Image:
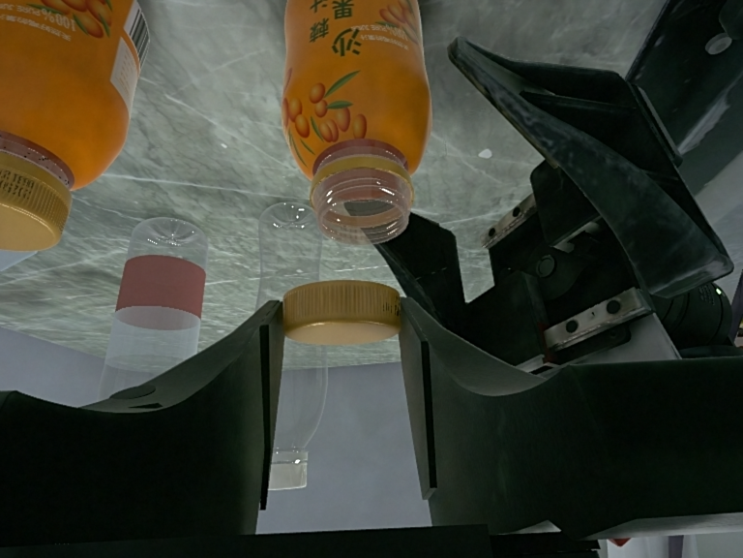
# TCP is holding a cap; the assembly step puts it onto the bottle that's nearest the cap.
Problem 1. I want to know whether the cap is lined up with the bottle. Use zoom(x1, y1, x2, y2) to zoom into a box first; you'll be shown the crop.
zoom(180, 120, 460, 400)
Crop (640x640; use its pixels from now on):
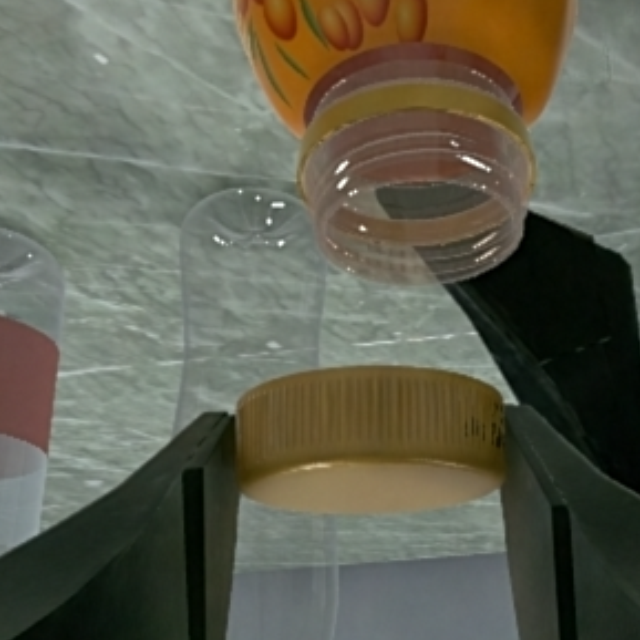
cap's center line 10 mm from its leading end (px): [372, 472]
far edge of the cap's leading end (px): [376, 440]
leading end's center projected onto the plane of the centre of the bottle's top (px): [366, 239]
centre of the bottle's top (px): [419, 237]
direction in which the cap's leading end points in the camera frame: [-0.04, -0.94, 0.33]
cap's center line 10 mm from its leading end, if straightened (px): [373, 470]
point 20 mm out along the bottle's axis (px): [425, 347]

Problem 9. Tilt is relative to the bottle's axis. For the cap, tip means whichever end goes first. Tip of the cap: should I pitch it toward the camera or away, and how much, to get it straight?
Away, 5°

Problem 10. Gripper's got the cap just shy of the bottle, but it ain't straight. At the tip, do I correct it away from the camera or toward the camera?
Away
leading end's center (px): [371, 407]

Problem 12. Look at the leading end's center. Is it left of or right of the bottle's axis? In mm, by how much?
8.8 mm left

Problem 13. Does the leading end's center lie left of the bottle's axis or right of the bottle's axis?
left
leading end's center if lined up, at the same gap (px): [429, 404]
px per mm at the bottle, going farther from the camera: 3.2
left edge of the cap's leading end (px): [237, 412]
